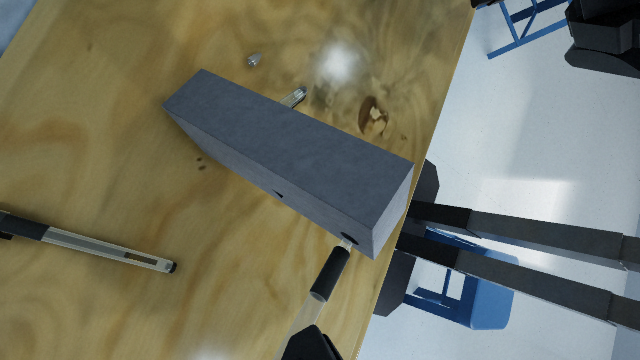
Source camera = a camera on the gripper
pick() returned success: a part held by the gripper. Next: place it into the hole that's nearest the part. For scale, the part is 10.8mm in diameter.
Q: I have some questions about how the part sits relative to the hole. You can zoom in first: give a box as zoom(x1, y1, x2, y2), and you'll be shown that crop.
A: zoom(280, 200, 380, 300)
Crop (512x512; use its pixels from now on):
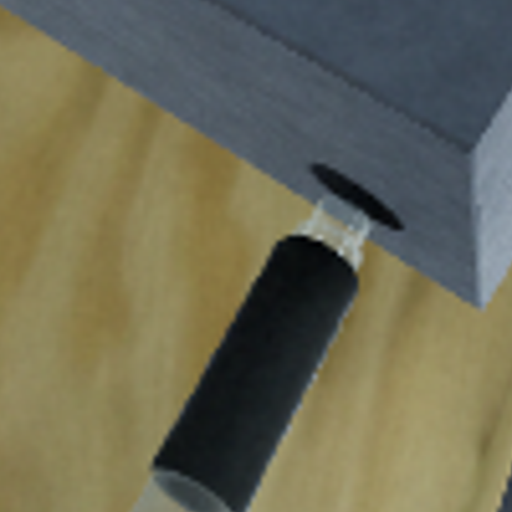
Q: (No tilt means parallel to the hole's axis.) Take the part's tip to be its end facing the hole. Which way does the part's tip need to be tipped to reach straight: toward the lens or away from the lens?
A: Toward the lens, by 18°.
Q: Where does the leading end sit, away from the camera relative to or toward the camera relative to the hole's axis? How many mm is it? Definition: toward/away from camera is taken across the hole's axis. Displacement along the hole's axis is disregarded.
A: Hard to tell from this view: probably between 4.0 mm away and 16.0 mm away. I'd look again from closer, or from another side.
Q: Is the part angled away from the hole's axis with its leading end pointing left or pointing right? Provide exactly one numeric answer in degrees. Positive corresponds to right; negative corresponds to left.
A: -5
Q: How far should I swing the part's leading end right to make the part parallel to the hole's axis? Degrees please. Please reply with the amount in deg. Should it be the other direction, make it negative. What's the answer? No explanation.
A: 5
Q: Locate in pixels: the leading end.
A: (344, 214)
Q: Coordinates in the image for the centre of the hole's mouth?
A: (355, 196)
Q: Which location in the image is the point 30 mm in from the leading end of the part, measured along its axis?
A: (225, 437)
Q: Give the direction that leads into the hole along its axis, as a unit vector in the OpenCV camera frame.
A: [0.58, -0.76, 0.30]
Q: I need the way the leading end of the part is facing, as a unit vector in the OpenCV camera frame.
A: [0.48, -0.66, 0.59]
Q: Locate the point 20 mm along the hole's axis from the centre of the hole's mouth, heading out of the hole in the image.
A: (256, 346)
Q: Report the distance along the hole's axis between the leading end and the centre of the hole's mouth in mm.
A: 1.3 mm
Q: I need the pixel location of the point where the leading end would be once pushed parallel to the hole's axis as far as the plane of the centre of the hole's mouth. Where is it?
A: (350, 205)
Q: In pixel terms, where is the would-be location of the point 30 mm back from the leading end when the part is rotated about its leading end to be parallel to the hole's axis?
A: (197, 437)
